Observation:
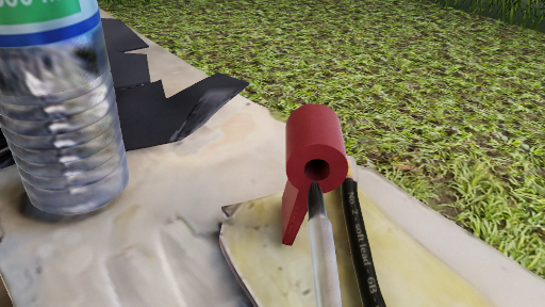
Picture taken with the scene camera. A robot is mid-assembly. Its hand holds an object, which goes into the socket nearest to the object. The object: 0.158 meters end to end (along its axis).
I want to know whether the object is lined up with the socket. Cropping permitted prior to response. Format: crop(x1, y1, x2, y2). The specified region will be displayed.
crop(260, 140, 370, 250)
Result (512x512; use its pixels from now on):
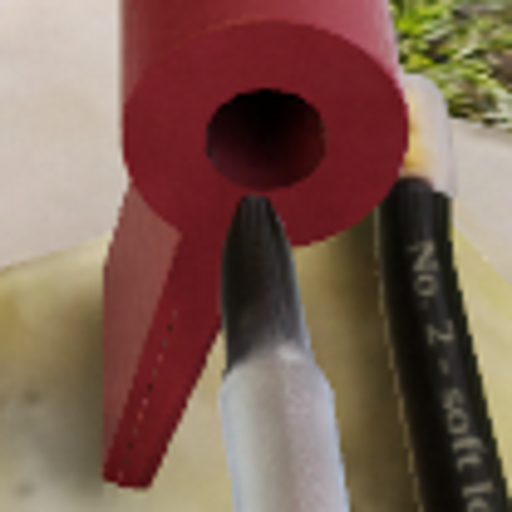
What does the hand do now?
Tilt the object's back end 9.1° closer to the camera, pivoting on its leading end. Move the object 1.6 mm right and 2.0 mm closer to the camera. Then guide it straight in.
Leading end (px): [254, 204]
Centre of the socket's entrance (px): [265, 140]
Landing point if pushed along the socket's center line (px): [250, 158]
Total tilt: 9.1°
